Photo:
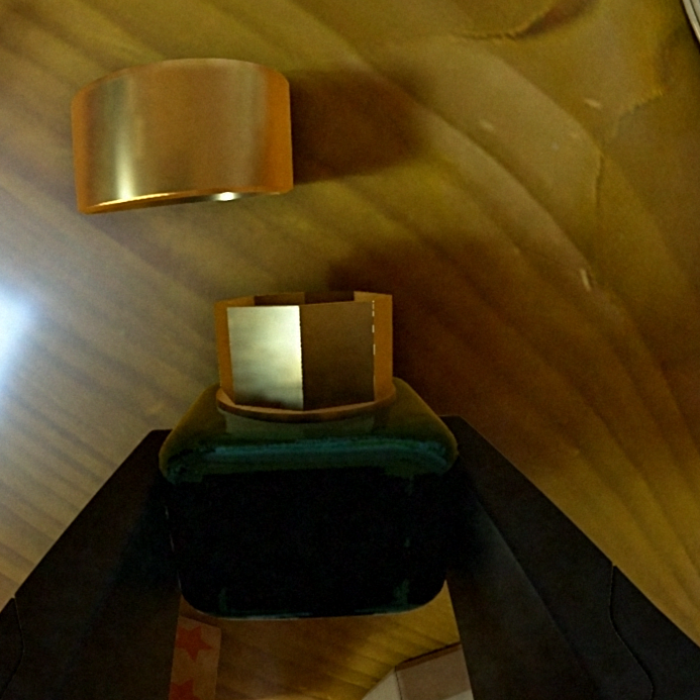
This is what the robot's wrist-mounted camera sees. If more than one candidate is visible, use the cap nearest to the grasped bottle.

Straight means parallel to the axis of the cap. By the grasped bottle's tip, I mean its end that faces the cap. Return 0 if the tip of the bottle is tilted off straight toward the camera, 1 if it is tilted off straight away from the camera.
1
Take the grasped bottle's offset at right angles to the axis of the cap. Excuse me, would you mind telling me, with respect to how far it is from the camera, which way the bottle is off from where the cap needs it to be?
Too near the camera
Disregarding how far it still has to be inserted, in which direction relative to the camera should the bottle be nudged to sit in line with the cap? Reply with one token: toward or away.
away
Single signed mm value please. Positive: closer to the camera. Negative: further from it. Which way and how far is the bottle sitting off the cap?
3.2
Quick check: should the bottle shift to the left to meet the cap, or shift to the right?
It should shift to the left.
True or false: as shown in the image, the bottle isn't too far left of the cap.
True
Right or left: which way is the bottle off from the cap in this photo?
It's off to the right.
